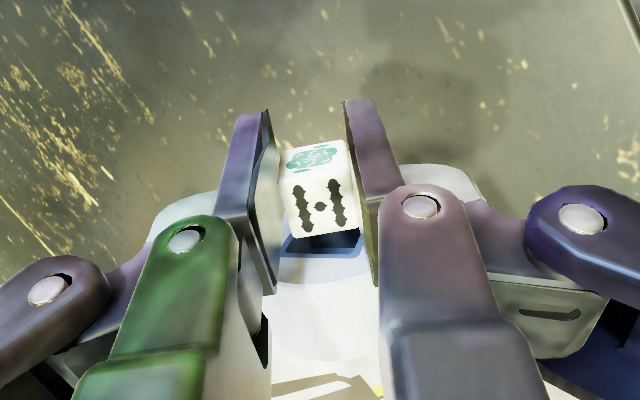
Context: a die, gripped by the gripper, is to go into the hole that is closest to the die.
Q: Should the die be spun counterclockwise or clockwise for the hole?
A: Clockwise

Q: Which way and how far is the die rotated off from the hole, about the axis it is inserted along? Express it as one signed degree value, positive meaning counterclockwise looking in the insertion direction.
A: +18°

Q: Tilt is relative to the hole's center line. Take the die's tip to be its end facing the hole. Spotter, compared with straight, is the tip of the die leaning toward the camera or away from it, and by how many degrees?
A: Away from the camera, 7°

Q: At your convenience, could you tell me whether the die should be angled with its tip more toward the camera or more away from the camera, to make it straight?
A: Toward

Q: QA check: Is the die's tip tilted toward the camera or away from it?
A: The tip is tilted 7° away from the camera.
